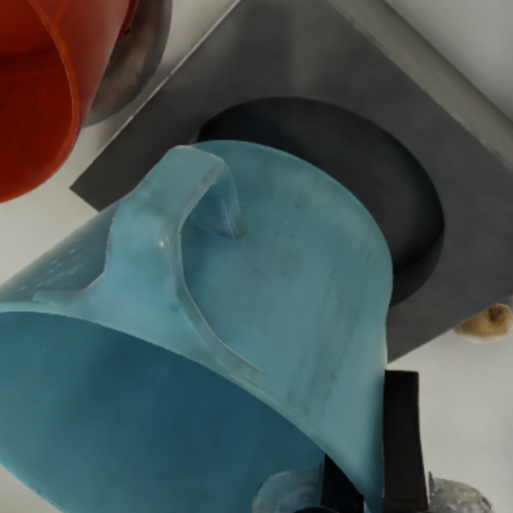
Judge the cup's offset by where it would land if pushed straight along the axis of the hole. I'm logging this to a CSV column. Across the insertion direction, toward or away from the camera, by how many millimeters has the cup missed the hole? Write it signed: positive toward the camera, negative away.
-3.7

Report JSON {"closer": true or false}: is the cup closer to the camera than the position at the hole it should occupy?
{"closer": false}

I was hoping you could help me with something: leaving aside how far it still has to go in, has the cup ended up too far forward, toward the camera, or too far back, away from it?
back

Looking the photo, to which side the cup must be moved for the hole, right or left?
Right

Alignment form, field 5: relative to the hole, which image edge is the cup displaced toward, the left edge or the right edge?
Left edge

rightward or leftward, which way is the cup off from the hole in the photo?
leftward

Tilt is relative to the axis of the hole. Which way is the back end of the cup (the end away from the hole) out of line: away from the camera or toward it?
Away from the camera

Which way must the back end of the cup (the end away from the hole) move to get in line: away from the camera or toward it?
Toward it

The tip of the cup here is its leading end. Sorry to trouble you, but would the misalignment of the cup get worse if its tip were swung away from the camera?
No

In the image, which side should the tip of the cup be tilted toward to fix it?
Left
